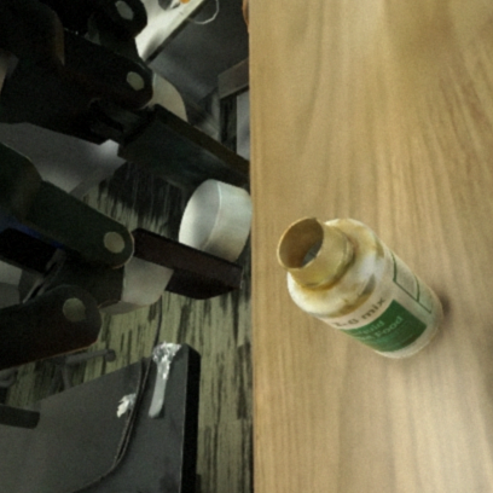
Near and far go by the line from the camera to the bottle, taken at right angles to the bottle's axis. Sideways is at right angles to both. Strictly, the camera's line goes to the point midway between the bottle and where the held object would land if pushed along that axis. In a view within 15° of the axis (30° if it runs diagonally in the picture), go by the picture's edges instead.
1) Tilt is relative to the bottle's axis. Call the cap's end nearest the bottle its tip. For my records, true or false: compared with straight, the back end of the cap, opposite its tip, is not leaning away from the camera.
False
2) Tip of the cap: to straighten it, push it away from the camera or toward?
Away
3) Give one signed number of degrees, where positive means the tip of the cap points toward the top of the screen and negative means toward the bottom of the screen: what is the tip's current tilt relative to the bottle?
13
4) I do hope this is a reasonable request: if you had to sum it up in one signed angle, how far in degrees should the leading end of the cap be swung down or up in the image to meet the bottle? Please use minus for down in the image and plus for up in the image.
-13°
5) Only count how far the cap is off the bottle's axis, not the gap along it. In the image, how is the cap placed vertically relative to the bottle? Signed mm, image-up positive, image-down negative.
-10.3 mm
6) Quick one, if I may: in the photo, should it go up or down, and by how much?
Up, 10.3 mm
